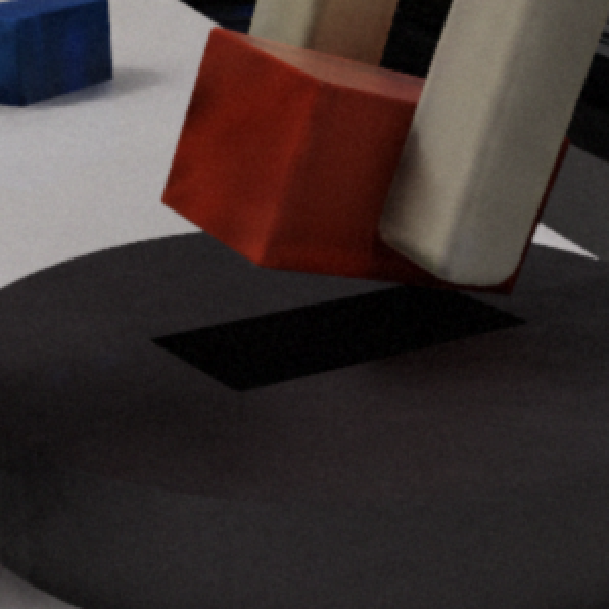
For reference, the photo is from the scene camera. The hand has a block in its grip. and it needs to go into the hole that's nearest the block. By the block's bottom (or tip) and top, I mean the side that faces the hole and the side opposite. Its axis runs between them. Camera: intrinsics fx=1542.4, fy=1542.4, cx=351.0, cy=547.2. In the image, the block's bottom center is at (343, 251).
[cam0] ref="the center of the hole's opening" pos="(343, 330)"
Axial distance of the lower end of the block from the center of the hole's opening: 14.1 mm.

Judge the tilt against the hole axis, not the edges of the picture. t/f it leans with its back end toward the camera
false
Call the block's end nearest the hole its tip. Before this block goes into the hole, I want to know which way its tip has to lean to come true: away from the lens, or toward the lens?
Away from the lens
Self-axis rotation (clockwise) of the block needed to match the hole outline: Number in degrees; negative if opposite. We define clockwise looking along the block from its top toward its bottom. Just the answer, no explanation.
5
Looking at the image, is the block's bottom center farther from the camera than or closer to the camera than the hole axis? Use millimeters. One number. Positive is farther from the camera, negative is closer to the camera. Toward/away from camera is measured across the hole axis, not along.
0
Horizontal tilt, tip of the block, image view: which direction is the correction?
Right
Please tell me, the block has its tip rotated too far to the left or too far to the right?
Too far to the left.
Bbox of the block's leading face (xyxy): [157, 201, 512, 297]
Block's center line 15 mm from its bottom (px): (372, 167)
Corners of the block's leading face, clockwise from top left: (157, 201), (411, 238), (512, 297), (258, 269)
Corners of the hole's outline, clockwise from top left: (148, 339), (430, 279), (531, 322), (236, 393)
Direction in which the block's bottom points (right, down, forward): [-0.32, 0.87, 0.38]
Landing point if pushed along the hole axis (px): (342, 330)
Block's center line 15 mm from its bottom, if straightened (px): (344, 164)
